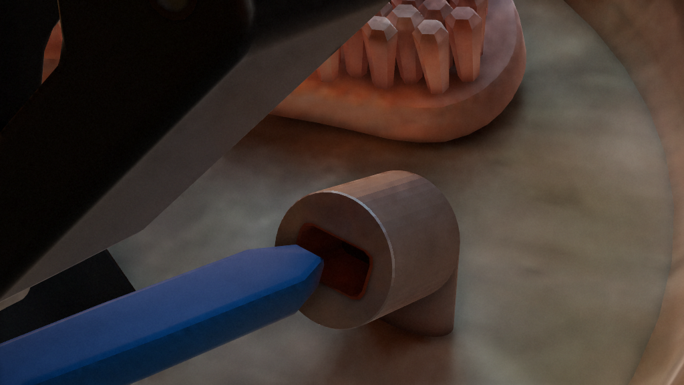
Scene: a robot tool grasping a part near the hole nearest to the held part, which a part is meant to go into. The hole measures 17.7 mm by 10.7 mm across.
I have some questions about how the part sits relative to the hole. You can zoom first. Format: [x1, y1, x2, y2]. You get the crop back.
[100, 35, 450, 385]
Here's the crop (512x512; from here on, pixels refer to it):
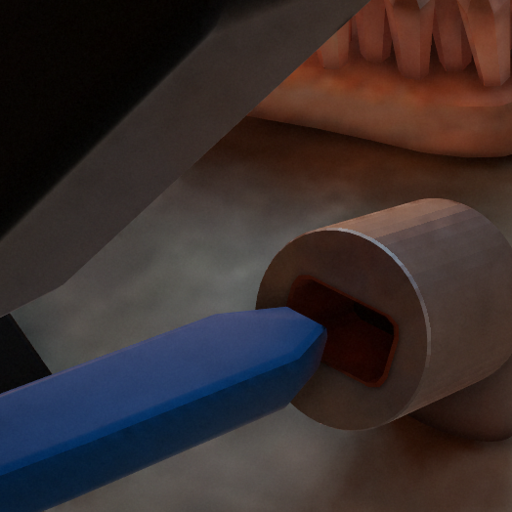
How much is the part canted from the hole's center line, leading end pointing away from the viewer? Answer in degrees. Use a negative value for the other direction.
0
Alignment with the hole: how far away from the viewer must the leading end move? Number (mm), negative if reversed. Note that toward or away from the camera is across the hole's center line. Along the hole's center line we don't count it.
-5
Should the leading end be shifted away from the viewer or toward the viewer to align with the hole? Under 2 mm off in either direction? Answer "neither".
toward
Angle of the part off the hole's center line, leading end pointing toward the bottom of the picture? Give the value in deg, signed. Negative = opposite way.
-1
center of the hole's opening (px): (338, 330)
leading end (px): (301, 340)
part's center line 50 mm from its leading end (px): (80, 428)
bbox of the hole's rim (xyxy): [281, 273, 398, 389]
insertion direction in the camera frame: [0.53, -0.16, 0.83]
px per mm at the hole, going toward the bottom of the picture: 6.9
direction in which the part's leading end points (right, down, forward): [0.53, -0.18, 0.83]
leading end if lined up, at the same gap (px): (329, 334)
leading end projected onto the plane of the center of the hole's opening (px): (311, 336)
